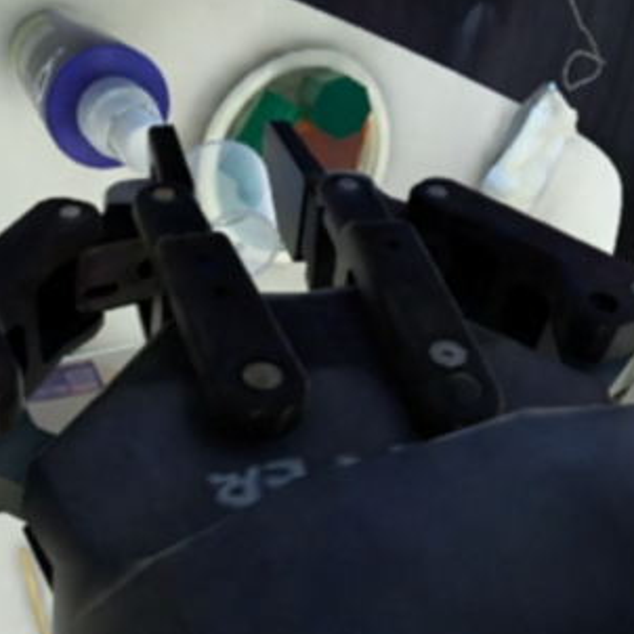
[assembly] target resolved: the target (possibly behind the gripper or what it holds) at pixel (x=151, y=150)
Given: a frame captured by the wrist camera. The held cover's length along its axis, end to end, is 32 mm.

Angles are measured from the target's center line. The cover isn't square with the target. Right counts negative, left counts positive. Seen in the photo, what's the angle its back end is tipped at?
15°

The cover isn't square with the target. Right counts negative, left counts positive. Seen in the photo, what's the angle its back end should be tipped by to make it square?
-15°

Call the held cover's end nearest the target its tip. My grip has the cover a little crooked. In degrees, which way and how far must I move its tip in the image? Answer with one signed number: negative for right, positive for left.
15°

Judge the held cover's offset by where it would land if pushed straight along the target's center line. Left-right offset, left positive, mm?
-5.4 mm

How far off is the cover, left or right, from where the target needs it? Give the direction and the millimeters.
5.4 mm right

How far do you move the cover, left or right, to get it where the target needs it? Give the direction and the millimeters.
5.4 mm left

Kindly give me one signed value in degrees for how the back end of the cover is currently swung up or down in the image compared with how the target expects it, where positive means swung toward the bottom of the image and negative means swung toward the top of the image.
+5°

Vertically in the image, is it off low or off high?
High
